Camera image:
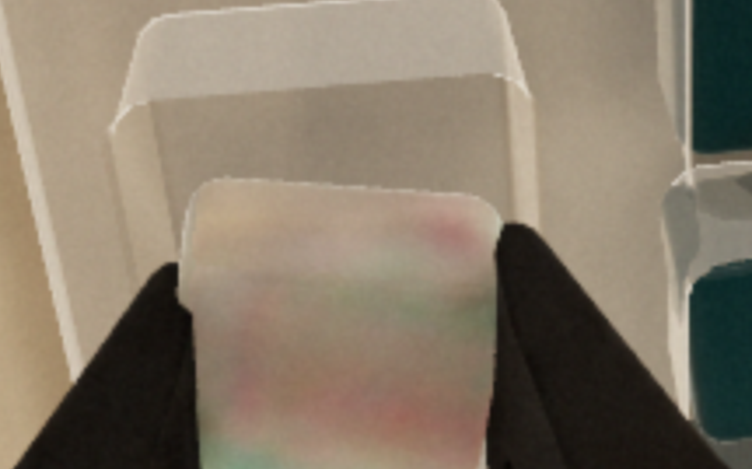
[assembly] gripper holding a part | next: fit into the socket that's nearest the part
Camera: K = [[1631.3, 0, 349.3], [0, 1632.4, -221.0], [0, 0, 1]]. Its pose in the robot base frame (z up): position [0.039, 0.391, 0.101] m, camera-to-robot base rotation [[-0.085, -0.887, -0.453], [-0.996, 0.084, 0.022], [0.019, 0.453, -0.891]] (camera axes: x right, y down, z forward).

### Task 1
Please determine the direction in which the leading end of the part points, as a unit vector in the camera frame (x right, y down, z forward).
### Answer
[-0.01, -0.42, 0.91]
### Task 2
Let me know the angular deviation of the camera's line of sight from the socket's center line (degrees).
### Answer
42.9
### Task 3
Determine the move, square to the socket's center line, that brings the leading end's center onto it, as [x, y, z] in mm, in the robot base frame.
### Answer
[0.3, -0.1, 0.0]
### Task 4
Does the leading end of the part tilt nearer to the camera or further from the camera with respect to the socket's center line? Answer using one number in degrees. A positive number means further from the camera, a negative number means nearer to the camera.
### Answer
2.0
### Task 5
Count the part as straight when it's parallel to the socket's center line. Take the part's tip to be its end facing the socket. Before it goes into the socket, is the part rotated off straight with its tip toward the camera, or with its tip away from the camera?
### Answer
It's rotated with its tip away from the camera.
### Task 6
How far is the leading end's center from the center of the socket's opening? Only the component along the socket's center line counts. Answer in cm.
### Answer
0.31 cm
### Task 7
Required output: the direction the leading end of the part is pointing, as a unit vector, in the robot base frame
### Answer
[-0.04, 0.00, -1.00]
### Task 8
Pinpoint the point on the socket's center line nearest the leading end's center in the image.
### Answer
(335,277)
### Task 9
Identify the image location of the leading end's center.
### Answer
(335,280)
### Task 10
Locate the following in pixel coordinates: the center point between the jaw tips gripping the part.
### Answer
(344,311)
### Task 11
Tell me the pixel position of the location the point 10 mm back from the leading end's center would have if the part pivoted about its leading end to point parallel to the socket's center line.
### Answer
(336,395)
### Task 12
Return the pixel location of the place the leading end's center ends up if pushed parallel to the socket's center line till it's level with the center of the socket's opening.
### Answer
(334,248)
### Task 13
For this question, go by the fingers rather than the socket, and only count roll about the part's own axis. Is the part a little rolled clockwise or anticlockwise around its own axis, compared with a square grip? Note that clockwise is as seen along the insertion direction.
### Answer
clockwise
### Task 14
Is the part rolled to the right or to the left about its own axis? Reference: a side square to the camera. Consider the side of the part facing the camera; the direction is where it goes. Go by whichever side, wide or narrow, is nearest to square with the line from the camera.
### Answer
right
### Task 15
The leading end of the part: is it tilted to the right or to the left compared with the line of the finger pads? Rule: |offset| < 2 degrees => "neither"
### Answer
neither
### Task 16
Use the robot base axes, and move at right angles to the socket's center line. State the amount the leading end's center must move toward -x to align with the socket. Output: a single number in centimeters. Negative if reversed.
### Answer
-0.03
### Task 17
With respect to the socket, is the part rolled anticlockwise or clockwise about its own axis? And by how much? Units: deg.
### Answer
10.5 degrees clockwise
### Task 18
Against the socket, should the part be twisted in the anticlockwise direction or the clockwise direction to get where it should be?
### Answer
anticlockwise
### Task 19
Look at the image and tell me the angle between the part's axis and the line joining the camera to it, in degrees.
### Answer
42.0
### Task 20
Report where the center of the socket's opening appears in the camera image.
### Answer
(335,245)
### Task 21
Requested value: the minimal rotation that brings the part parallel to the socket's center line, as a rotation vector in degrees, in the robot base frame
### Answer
[0, -2, 0]
